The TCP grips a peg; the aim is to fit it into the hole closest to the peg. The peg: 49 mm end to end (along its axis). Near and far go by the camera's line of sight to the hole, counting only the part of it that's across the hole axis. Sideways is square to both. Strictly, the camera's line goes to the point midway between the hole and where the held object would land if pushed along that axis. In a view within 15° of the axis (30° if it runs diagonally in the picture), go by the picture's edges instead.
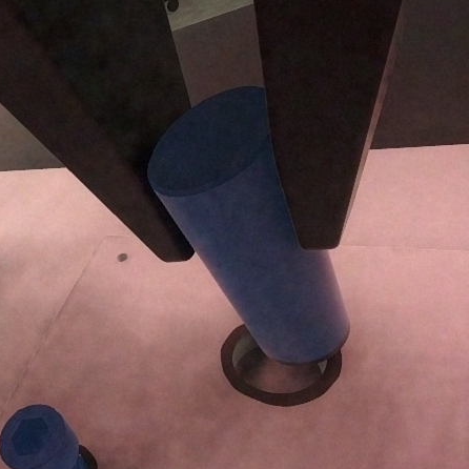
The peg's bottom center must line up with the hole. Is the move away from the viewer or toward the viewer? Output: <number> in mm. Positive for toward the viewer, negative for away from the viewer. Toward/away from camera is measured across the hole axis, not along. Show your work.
Bottom at (301, 330), hole at (277, 356)
Gap along the axis ≈ 3.7 mm
Pushed straight in, it lands at (300, 341)
Its miss has a component of 16.6 px away from the viewer
Scale that way ≈ 4.06 px/mm
Offset = 16.6 / 4.06 = 4.1 mm
Final answer: 4.1

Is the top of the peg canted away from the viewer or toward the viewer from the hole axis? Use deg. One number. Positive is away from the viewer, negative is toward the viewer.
-9

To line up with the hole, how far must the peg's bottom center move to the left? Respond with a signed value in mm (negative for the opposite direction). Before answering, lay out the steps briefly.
Bottom at (301, 330), hole at (277, 356)
Gap along the axis ≈ 3.7 mm
Pushed straight in, it lands at (300, 341)
Its miss has a component of 21.6 px to the right
Scale that way ≈ 5.58 px/mm
Offset = 21.6 / 5.58 = 3.9 mm
Final answer: 3.9

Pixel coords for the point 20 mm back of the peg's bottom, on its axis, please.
(274, 275)

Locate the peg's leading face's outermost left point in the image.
(258, 332)

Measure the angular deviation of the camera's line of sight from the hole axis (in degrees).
33

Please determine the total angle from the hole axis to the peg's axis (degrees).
17
